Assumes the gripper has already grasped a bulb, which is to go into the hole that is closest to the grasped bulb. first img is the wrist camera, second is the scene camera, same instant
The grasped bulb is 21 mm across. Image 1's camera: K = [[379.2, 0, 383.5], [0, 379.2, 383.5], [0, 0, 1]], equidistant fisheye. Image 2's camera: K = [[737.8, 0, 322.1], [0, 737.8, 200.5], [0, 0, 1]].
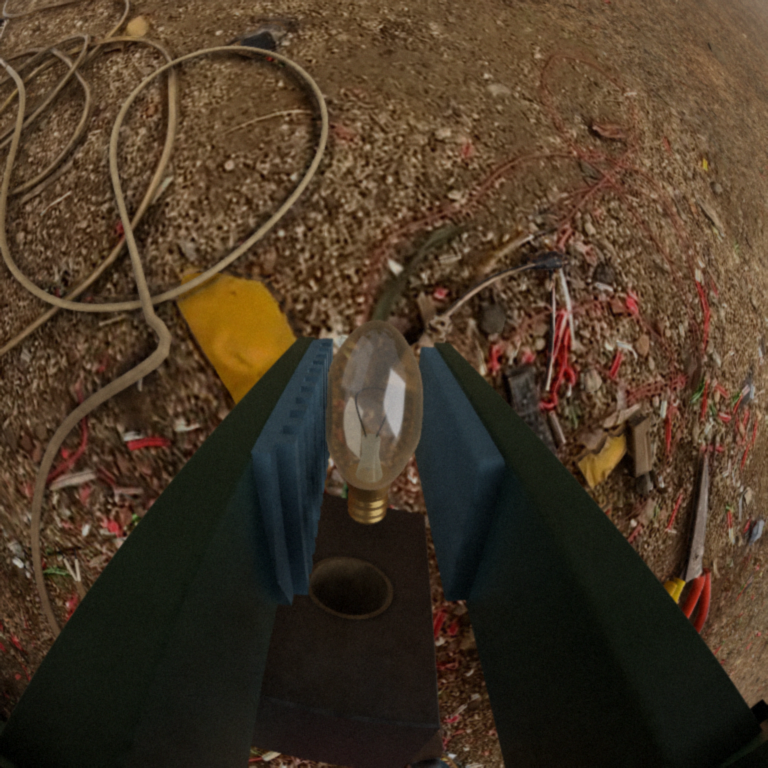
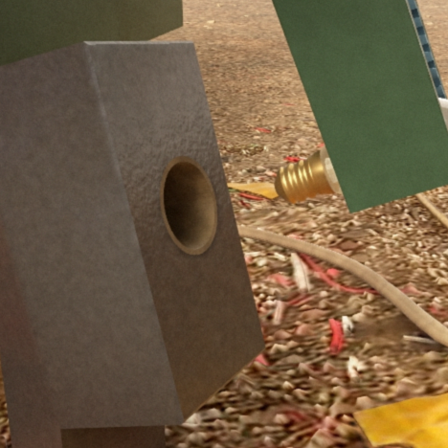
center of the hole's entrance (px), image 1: (349, 585)
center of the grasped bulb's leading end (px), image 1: (366, 519)
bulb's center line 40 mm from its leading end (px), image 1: (376, 360)
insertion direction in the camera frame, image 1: [-0.22, 0.94, 0.25]
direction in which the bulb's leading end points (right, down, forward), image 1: [-0.07, 0.92, 0.37]
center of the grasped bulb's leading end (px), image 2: (276, 189)
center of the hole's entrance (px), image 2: (190, 205)
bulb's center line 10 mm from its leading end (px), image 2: (316, 175)
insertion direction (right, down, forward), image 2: [-0.91, 0.15, 0.39]
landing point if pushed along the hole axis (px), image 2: (190, 204)
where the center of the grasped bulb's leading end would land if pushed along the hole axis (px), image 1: (349, 586)

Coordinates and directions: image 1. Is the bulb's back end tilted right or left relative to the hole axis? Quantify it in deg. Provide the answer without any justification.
left, 7.9 deg

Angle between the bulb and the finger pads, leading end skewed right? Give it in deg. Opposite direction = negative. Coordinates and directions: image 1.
-0.7

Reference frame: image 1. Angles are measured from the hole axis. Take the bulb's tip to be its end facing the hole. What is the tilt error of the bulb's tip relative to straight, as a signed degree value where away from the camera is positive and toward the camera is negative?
+8.3°

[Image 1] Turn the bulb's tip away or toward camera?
toward

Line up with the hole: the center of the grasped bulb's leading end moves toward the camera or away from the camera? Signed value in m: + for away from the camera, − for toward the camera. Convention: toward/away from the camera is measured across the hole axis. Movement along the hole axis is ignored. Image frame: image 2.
-0.0001

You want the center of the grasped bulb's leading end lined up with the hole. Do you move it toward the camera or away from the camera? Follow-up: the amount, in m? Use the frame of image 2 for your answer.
toward, 0.0001 m
